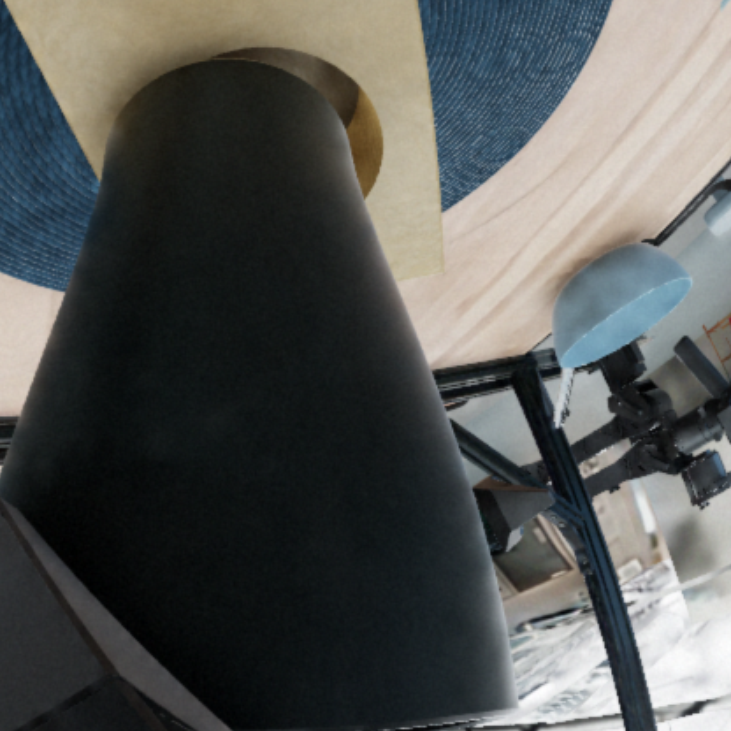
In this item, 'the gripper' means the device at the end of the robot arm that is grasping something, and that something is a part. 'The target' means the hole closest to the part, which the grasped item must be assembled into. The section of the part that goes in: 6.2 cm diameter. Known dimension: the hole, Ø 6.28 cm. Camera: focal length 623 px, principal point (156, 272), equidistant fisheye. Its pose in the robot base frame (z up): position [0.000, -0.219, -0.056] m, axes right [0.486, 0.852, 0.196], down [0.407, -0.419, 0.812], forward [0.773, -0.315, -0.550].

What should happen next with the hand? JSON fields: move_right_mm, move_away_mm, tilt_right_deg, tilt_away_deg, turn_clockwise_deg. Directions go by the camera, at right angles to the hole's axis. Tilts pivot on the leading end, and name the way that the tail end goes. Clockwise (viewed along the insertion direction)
{"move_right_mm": 9.0, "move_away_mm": 0.3, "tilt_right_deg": 0, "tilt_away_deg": 0, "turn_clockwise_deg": 0}
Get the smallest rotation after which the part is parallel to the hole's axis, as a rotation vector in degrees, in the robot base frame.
[0, 0, 0]
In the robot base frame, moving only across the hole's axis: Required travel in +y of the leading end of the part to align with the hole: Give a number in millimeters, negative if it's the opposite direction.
+8.1
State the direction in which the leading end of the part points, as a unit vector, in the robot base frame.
[0.28, 0.14, -0.95]
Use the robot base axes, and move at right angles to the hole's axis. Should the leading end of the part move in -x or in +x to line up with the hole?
+x
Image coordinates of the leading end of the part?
(227, 162)
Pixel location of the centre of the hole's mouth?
(262, 158)
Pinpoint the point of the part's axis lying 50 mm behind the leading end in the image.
(231, 310)
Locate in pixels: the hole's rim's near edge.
(257, 47)
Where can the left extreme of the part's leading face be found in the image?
(111, 170)
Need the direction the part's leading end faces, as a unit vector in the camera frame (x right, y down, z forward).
[0.07, -0.71, 0.70]
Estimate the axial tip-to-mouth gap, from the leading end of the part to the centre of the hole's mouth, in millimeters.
1.1 mm
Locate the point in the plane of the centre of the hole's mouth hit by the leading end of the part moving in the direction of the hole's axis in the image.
(227, 159)
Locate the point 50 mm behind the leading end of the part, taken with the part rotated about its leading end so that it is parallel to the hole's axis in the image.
(229, 310)
